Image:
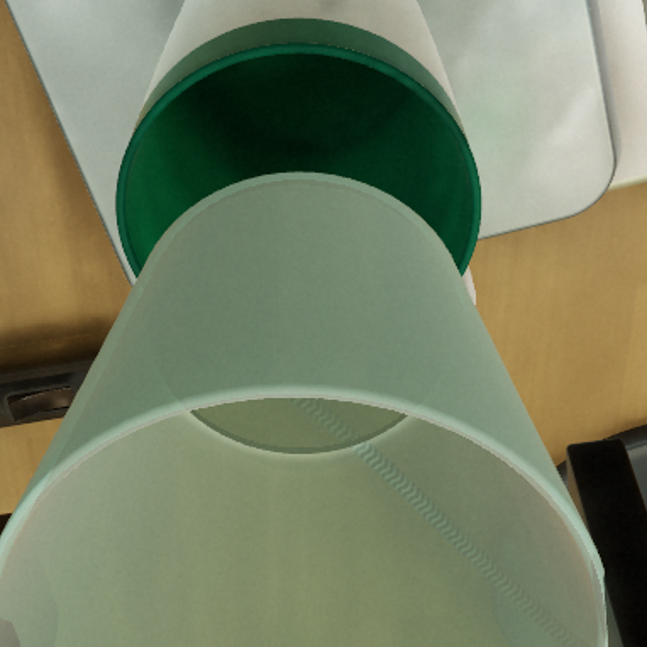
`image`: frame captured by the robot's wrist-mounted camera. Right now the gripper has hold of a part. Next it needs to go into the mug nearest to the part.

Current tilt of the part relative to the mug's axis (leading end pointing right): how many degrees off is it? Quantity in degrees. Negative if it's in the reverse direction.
0.2
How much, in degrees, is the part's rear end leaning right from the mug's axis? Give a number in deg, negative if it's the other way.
-0.2
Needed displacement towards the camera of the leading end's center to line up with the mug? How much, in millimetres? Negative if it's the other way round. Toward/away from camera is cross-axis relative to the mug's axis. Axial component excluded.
-0.1
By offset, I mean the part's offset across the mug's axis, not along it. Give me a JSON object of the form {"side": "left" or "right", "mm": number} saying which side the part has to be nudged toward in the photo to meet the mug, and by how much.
{"side": "left", "mm": 0.7}
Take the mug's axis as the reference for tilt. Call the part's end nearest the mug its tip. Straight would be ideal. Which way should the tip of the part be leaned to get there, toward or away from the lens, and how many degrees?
Toward the lens, 4.7°
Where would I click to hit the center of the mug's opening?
x=298, y=218
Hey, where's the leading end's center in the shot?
x=300, y=320
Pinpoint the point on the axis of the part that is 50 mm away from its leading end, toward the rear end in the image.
x=297, y=491
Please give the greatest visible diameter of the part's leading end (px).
327 px
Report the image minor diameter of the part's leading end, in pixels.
285 px
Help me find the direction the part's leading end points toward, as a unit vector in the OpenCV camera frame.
[0.02, -0.48, 0.88]
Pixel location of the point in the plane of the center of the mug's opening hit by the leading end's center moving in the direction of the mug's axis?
x=301, y=218
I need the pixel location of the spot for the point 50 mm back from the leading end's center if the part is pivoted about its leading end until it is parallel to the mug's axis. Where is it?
x=298, y=513
